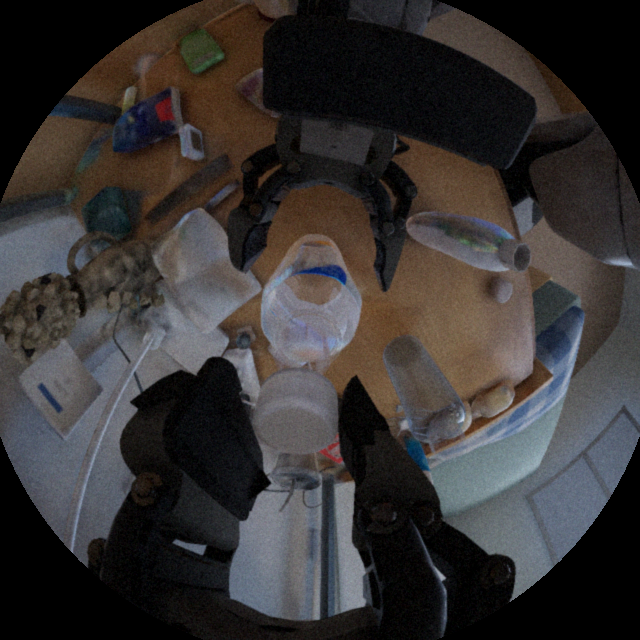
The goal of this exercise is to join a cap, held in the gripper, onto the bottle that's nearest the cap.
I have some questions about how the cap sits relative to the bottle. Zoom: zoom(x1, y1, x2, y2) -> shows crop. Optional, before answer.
zoom(200, 320, 380, 500)
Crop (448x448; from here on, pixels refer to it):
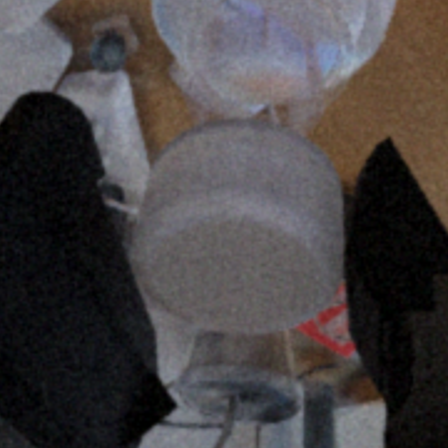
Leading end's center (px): (244, 195)
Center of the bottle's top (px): (252, 104)
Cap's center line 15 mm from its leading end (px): (236, 266)
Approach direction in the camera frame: [0.00, -0.45, 0.90]
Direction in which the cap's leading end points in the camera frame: [0.00, -0.38, 0.92]
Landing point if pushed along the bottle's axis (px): (250, 131)

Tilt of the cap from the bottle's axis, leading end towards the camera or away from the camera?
Away

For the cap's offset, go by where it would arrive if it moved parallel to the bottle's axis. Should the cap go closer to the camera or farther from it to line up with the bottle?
Closer

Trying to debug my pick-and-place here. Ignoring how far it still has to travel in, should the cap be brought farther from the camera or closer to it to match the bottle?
Closer
